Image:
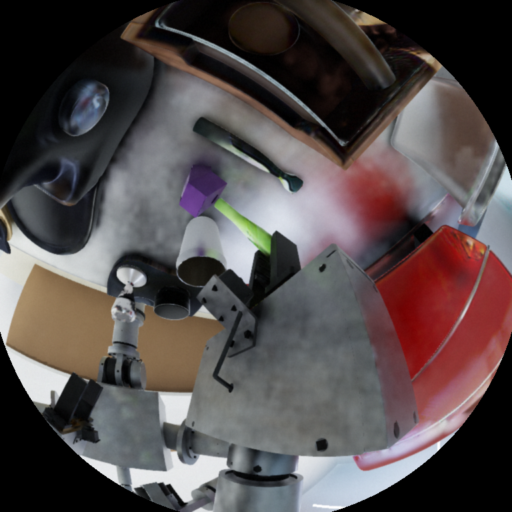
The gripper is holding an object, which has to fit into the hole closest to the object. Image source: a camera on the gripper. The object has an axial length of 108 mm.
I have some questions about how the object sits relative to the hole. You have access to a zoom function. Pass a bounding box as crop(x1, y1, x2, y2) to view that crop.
crop(170, 160, 270, 260)
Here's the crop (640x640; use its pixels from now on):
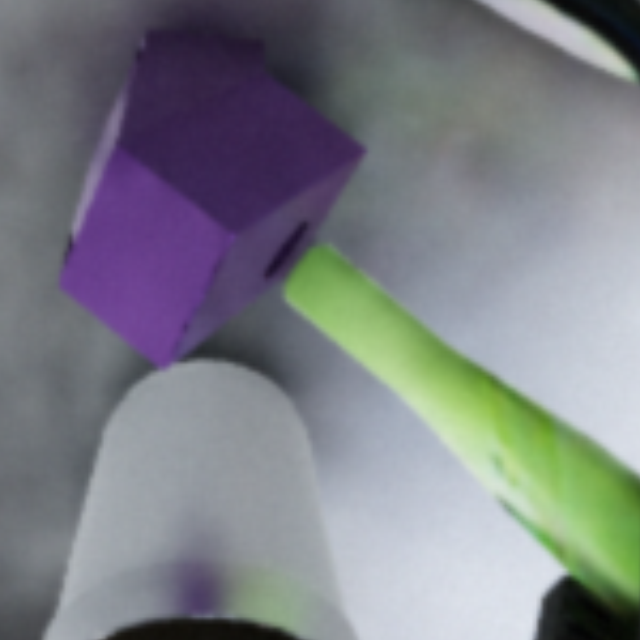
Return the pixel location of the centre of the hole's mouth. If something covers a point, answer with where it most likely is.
(285, 250)
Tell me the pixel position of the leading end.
(297, 263)
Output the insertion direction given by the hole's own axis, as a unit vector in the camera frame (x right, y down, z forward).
[-0.77, -0.61, -0.16]
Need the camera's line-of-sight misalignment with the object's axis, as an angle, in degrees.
79°
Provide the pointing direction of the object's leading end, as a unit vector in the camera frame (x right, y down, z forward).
[-0.76, -0.64, -0.16]
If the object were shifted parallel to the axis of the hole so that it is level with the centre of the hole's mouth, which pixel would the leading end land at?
(286, 255)
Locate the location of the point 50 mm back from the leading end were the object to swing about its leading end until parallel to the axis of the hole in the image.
(535, 454)
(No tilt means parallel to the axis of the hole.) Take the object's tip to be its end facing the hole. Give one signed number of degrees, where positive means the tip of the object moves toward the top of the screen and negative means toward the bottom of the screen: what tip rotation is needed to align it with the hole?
-2
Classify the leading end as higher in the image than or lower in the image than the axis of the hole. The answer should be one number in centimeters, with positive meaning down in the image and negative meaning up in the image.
0.06
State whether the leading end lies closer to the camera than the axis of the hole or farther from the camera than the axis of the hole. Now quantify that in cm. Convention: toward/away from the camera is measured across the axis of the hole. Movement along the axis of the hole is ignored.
Unclear from this view: somewhere between 0.50 cm closer and 1.00 cm farther. I'd look again from closer, or from another side.
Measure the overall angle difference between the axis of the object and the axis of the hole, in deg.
2°
